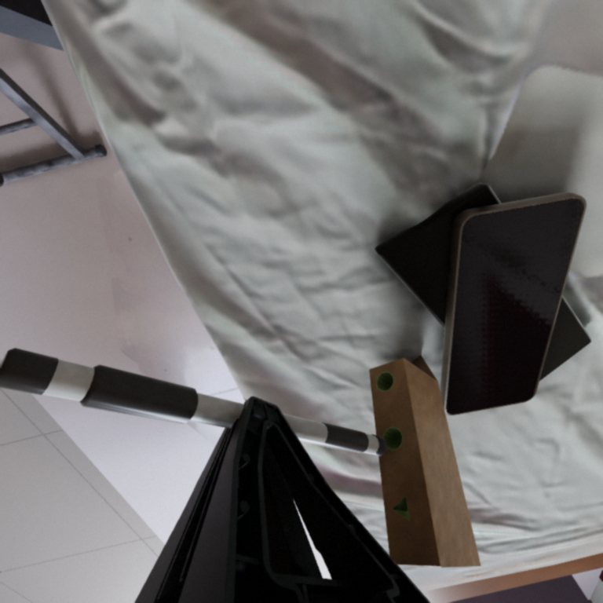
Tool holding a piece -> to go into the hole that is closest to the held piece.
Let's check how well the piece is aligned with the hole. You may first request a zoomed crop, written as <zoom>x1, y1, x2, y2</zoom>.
<zoom>330, 400, 430, 500</zoom>
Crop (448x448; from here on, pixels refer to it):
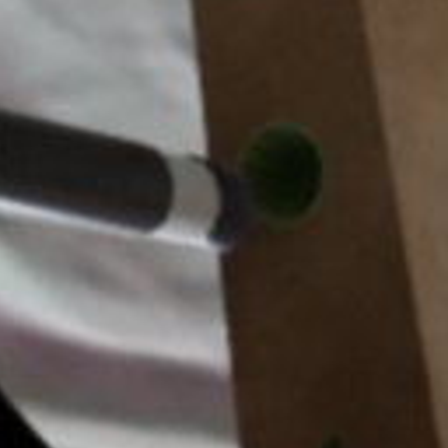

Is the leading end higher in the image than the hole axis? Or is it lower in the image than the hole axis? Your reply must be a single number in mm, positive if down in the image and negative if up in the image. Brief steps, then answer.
Leading end at [221, 207], hole at [280, 172]
Gap along the axis ≈ 11.4 mm
Pushed straight in, it lands at [271, 225]
Its miss has a component of 52.9 px down in the image
Scale that way ≈ 8.5 px/mm
Offset = 52.9 / 8.5 = 6.2 mm
=> 6.2

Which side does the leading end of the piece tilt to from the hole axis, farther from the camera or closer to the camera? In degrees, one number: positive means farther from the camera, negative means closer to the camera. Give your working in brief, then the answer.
If it were straight, the piece would be seen about 33° from end-on
It's seen about 33° from end-on
Its tail end leans 33 - 33 = 0°
=> 0

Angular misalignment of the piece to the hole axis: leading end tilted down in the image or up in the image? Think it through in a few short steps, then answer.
Leading end at [221, 207]
30 mm back along its center line: [63, 173]
If it were straight, that would be at [69, 153]
The difference has a component of 21.7 px down in the image
At about 9.9 px/mm, that's 21.7 / 9.9 = 2.2 mm
Its tail end leans asin(2.2 / 30) = 4° that way, so its leading end points up in the image
=> up

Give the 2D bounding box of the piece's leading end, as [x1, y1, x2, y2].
[186, 163, 257, 252]

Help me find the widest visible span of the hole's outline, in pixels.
97

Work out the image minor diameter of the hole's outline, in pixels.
81

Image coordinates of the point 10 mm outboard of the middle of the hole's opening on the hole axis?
[237, 155]

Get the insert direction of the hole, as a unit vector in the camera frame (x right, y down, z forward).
[0.68, 0.44, 0.59]
